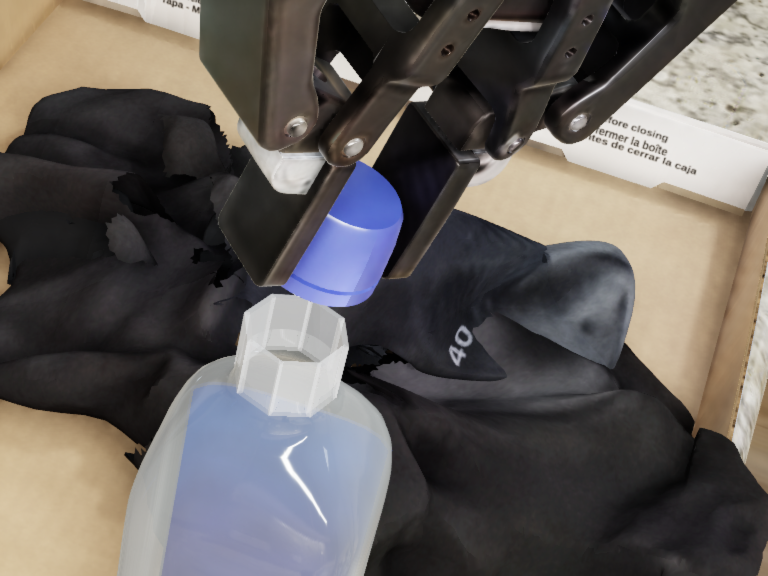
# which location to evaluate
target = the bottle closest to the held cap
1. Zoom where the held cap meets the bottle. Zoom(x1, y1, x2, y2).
zoom(100, 150, 410, 460)
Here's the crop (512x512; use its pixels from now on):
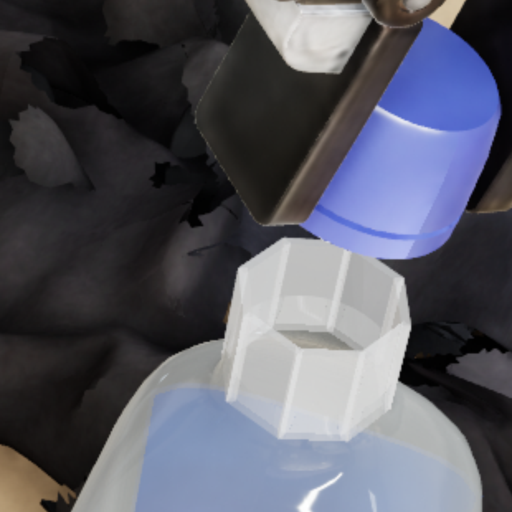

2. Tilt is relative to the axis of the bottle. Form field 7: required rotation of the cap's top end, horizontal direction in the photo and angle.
Left, 13°

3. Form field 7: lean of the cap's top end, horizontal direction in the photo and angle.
Right, 13°

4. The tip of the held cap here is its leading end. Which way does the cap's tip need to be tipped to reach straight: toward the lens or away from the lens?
Away from the lens, by 4°.

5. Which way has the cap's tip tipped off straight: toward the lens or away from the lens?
Toward the lens, by 4°.

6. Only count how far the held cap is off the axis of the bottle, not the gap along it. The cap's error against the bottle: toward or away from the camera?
Toward

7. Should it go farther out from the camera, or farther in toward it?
Farther out from the camera, 3.7 mm.

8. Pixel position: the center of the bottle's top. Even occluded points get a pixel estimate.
[324, 297]

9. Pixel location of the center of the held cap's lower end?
[349, 182]

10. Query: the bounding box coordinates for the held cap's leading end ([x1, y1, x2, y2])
[243, 103, 452, 264]

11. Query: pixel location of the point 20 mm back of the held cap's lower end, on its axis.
[409, 75]

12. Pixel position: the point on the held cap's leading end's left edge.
[243, 135]

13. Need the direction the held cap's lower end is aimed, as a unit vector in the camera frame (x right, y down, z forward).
[-0.42, 0.71, 0.57]

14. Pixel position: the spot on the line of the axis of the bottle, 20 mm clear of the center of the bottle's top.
[348, 193]

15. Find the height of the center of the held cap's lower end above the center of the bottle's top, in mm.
25.1 mm

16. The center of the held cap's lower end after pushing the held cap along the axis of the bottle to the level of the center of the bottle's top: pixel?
[319, 313]
